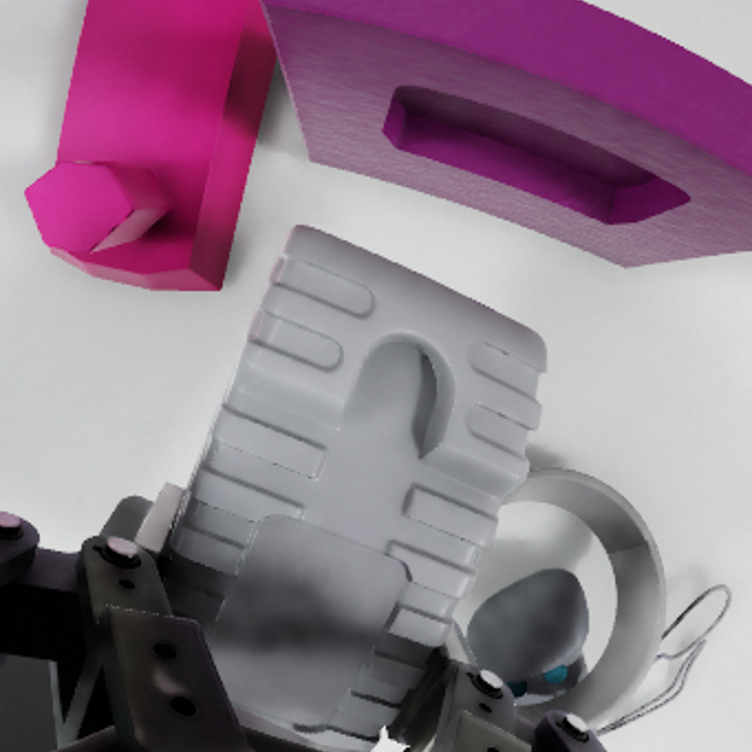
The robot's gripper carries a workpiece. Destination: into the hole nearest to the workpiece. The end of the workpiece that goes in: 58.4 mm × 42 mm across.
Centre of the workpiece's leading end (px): (420, 276)
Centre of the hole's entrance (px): (528, 161)
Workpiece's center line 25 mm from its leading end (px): (373, 384)
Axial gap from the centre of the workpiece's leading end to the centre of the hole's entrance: 32.3 mm
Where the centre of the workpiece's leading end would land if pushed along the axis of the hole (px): (457, 136)
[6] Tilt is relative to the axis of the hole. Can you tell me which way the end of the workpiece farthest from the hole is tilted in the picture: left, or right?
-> Left
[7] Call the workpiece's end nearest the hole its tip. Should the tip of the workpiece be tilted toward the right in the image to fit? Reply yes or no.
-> no
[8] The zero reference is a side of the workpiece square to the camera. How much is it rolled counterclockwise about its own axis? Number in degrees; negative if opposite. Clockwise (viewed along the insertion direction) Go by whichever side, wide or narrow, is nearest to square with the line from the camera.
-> -11
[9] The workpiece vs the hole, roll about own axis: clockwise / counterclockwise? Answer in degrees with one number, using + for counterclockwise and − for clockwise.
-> -7
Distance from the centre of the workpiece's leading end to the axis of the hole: 16.0 mm
